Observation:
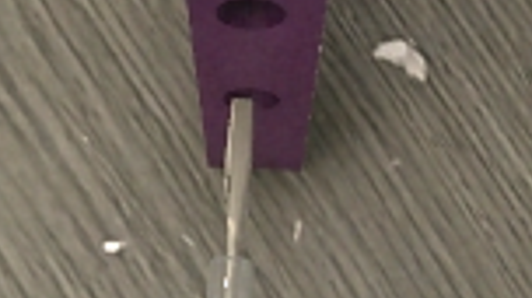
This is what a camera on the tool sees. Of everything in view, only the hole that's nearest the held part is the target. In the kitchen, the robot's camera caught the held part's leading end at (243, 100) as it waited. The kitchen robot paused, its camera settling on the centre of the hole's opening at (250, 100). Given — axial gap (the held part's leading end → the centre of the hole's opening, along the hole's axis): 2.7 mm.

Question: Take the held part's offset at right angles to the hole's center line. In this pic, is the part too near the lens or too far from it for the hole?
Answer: Too near
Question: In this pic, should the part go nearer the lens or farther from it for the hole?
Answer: Farther
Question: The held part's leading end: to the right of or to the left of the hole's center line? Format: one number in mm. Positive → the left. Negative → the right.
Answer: 1.1
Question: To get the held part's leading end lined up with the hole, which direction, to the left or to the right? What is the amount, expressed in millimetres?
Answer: 1.1 mm right
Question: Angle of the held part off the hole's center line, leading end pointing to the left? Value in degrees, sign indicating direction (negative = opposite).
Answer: -1
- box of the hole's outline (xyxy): [221, 88, 279, 110]
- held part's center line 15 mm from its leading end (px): (235, 203)
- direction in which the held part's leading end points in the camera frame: [0.07, -1.00, 0.07]
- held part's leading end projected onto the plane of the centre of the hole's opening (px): (243, 81)
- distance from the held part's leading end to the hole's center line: 6.8 mm
